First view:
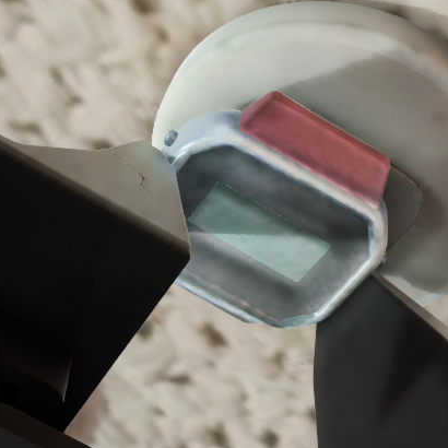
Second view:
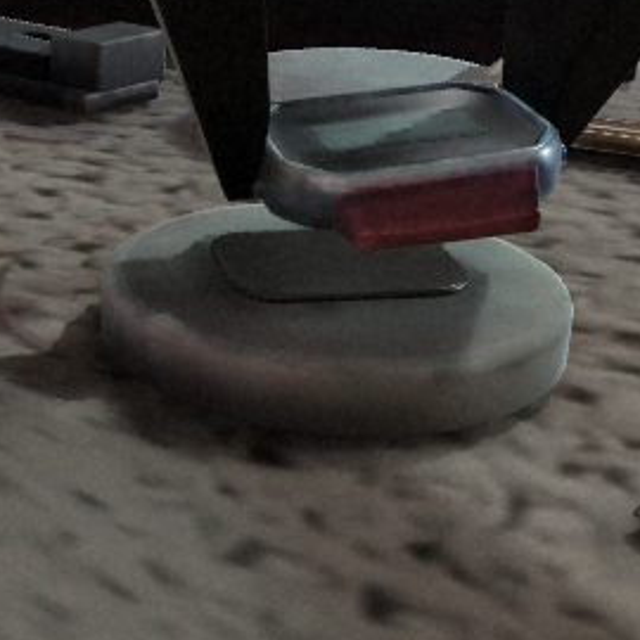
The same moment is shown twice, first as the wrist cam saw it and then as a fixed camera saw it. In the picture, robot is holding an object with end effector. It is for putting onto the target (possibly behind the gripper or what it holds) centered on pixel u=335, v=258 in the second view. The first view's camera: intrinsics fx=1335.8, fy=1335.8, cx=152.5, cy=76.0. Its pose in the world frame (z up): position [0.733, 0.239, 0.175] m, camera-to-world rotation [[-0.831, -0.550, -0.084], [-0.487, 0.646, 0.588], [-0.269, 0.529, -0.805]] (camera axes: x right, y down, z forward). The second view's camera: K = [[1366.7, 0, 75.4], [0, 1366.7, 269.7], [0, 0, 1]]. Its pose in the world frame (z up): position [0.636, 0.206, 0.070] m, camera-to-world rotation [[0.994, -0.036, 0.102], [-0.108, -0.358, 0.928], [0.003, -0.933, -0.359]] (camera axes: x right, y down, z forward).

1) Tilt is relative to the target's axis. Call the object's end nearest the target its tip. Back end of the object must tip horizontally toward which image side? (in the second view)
Right
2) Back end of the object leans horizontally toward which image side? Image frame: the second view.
Left
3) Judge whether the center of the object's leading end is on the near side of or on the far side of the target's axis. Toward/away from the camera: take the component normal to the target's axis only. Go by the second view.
Far side
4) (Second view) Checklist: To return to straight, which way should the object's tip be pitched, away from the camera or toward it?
The tip should be pitched 6° toward the camera.
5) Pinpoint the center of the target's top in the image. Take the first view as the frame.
(317, 190)
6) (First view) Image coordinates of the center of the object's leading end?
(260, 206)
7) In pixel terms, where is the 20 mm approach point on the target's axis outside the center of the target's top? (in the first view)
(293, 274)
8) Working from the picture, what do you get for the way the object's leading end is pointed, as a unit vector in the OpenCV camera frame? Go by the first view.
[0.15, -0.53, 0.83]
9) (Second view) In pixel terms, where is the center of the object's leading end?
(395, 181)
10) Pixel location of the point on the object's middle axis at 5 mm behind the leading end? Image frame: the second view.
(396, 143)
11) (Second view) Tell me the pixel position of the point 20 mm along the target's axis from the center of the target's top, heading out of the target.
(347, 99)
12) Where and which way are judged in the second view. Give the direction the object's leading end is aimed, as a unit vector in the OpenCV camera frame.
[0.08, 0.90, 0.43]
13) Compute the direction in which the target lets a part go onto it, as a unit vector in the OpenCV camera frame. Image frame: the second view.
[0.00, 0.93, 0.36]
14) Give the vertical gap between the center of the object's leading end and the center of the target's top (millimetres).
9.1
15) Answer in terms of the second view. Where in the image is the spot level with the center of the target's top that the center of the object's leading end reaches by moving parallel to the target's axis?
(389, 250)
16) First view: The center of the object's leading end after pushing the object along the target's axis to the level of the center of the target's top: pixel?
(272, 171)
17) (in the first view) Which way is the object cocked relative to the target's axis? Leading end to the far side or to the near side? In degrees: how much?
2 degrees to the far side
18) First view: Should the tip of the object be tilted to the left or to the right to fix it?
The tip should be tilted to the right.
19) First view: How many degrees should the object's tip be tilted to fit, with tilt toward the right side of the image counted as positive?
7°
